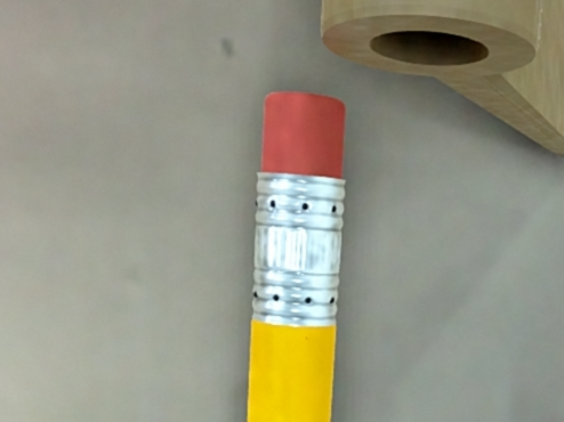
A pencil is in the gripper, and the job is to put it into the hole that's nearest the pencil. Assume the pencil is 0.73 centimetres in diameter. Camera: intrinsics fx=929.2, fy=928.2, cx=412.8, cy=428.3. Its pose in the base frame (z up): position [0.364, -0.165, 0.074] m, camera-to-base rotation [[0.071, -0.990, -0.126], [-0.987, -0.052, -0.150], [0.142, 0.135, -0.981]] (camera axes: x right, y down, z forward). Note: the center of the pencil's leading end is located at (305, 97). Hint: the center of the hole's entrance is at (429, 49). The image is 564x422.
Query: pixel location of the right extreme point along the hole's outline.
(488, 54)

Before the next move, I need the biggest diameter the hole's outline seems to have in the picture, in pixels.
121

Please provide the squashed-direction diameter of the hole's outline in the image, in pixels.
34

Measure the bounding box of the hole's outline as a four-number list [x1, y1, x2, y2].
[369, 30, 489, 65]

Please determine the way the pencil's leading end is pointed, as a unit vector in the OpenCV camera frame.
[0.08, -0.97, -0.21]

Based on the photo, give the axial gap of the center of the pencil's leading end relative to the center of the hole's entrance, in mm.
2

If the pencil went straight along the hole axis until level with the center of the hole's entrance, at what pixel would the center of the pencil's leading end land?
(307, 65)

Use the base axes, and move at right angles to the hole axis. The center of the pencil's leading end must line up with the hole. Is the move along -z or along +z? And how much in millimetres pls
9 mm +z

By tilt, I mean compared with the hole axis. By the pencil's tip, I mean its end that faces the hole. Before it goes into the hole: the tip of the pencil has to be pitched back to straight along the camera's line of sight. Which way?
Away from the lens

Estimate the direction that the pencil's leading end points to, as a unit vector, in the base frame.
[1.00, 0.00, 0.09]

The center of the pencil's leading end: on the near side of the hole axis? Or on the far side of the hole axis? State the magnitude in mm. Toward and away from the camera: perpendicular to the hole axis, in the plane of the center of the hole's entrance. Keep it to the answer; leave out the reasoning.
8 mm to the far side

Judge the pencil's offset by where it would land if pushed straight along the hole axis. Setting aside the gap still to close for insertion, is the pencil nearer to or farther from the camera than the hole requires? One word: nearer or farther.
farther

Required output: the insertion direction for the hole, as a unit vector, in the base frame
[1.00, 0.00, 0.00]
